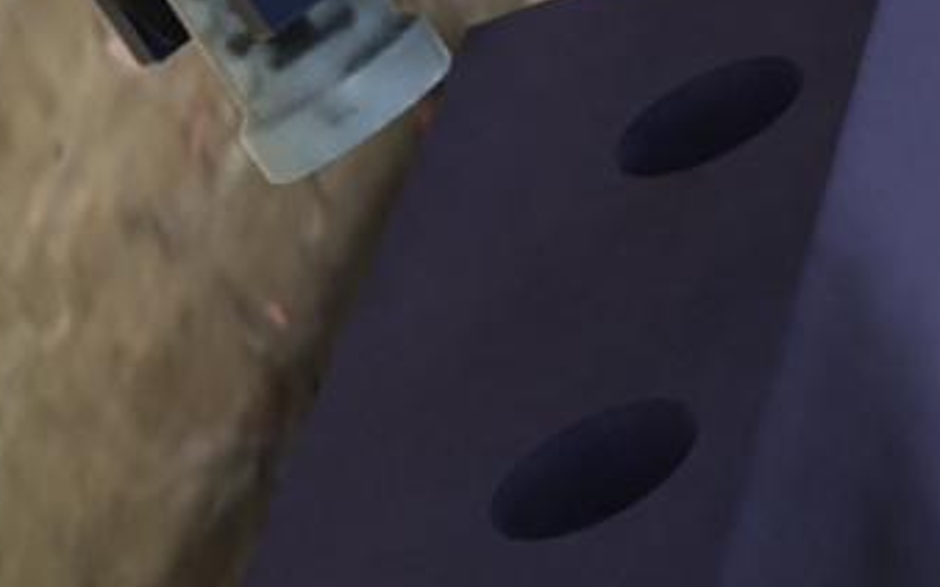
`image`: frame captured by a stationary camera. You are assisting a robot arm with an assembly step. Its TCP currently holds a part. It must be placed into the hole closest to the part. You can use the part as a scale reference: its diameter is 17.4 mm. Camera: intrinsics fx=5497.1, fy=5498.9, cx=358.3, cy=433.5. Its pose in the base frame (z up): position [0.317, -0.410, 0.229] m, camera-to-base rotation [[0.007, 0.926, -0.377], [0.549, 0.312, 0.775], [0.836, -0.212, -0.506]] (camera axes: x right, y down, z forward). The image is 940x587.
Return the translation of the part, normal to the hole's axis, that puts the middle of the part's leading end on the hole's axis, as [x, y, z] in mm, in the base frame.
[3.6, -2.6, 6.2]
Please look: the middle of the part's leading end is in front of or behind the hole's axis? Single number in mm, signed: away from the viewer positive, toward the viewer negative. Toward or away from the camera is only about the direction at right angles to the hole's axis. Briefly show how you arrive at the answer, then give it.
Leading end at (362, 122), hole at (593, 468)
Gap along the axis ≈ 33.1 mm
Pushed straight in, it lands at (544, 453)
Its miss has a component of 37.3 px away from the viewer
Scale that way ≈ 5.26 px/mm
Offset = 37.3 / 5.26 = 7.1 mm
Final answer: 7.1
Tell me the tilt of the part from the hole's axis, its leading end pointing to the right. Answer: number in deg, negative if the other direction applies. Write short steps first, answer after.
Leading end at (362, 122)
10 mm back along its center line: (291, 19)
If it were straight, that would be at (306, 18)
The difference has a component of 13.2 px to the left
At about 12.65 px/mm, that's 13.2 / 12.65 = 1.0 mm
Its rear end leans asin(1.0 / 10) = 6° that way, so its leading end points to the right
Final answer: 6
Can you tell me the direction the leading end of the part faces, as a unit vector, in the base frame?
[0.68, 0.70, 0.21]
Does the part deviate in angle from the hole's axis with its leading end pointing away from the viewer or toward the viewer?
Toward
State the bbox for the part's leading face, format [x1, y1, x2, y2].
[272, 58, 453, 187]
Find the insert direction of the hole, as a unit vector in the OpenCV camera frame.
[0.45, 0.80, 0.41]
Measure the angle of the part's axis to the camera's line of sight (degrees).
82
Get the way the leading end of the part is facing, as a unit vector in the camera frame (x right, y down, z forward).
[0.56, 0.80, 0.18]
